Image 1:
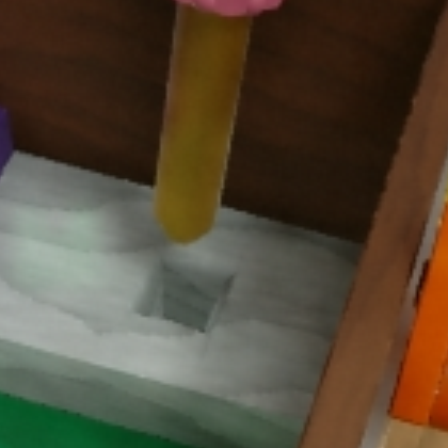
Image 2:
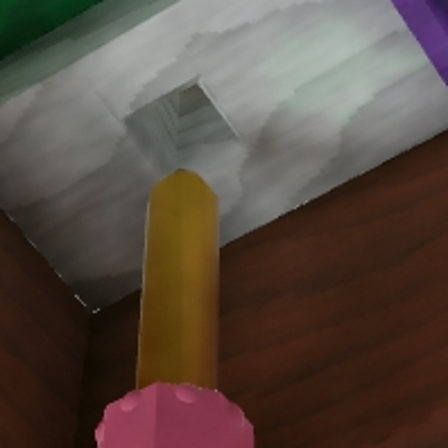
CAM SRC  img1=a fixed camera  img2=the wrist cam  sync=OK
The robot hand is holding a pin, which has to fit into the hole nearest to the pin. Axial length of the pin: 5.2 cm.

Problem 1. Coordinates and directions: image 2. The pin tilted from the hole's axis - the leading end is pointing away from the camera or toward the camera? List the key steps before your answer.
If it were straight, the pin would be seen about 33° from end-on
It's seen about 40° from end-on
Its back end leans 40 - 33 = 7° away from the camera, so its leading end points toward the camera
Final answer: toward

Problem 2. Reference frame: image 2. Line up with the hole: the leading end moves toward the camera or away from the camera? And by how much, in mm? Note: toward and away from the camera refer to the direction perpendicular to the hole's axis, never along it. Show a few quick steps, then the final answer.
Image 2: leading end at (183, 181), hole at (186, 133)
Image 1: leading end at (181, 235), hole at (183, 290)
Let g be the gap along the axis, d the offset away from image 2's camera, and s the offset to the right in image 2
s ≈ -0.1 mm
In image 2 it looks 4.3 mm out along the axis: 0.52 g + 0.86 d = 4.3
In image 1 it looks -0.2 mm across the axis (right is positive): 0.79 d - 0.61 s = -0.2
Solving: g = 8.8 mm, d = -0.3 mm
Final answer: away, 0.3 mm

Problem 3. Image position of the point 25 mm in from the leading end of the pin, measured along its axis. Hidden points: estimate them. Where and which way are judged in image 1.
(214, 19)

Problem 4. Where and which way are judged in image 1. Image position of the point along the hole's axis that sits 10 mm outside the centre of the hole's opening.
(184, 225)

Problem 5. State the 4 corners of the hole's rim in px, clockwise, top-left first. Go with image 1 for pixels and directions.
(158, 251), (232, 271), (208, 329), (132, 308)

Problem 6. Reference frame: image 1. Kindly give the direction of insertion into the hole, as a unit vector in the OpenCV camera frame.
[-0.11, 0.52, 0.85]

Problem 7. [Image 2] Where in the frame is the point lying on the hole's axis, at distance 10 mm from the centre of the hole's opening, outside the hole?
(184, 191)

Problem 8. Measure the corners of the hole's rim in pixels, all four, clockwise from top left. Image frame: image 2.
(125, 122), (199, 80), (246, 144), (173, 184)

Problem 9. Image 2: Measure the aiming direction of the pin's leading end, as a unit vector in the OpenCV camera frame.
[0.02, -0.60, 0.80]

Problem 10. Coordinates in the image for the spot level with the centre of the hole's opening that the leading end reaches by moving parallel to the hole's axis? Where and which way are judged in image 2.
(185, 130)

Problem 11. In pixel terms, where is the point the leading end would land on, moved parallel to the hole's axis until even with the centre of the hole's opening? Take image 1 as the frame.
(181, 291)
